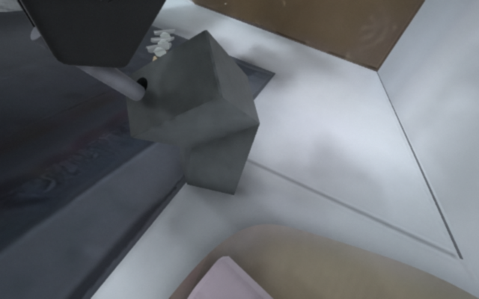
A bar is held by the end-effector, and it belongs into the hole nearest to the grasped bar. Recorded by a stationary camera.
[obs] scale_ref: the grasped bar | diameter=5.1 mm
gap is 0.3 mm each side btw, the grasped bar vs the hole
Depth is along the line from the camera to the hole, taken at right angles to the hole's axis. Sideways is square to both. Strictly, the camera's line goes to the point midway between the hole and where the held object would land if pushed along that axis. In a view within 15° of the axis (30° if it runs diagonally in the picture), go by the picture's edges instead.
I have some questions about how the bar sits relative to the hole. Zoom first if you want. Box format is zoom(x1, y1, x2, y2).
zoom(80, 50, 180, 150)
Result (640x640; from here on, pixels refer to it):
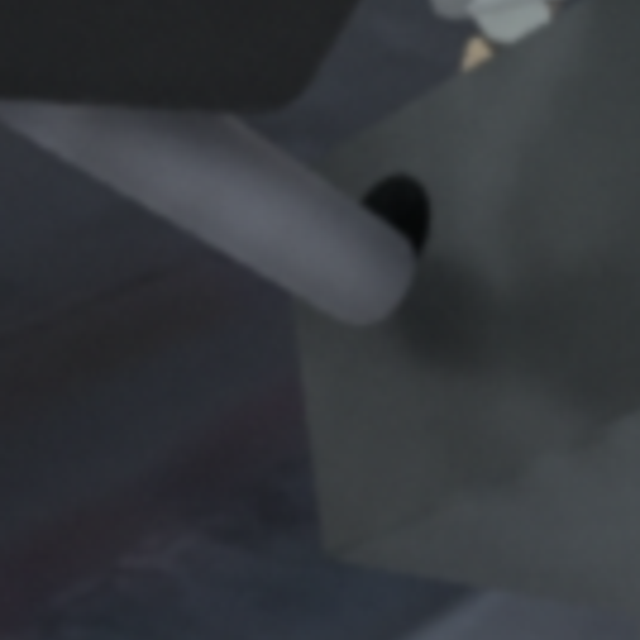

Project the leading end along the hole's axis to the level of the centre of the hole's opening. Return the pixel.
(411, 294)

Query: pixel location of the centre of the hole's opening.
(389, 227)

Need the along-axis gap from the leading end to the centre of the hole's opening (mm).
2.1

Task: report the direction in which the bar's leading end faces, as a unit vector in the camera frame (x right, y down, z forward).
[0.35, 0.26, 0.90]

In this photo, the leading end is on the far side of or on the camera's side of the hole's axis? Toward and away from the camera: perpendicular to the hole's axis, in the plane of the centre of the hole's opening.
camera's side

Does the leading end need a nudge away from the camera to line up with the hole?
yes

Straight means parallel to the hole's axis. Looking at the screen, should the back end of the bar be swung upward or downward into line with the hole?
downward

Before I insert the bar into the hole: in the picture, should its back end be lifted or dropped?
Dropped

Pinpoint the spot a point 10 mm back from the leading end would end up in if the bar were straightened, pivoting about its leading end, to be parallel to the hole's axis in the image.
(182, 200)

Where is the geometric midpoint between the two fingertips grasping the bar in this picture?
(59, 67)

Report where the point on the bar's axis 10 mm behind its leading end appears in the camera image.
(196, 165)

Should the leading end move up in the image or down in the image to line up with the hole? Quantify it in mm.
2.7 mm up

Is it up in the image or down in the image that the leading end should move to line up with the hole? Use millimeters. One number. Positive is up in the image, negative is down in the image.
2.7

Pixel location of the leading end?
(376, 280)
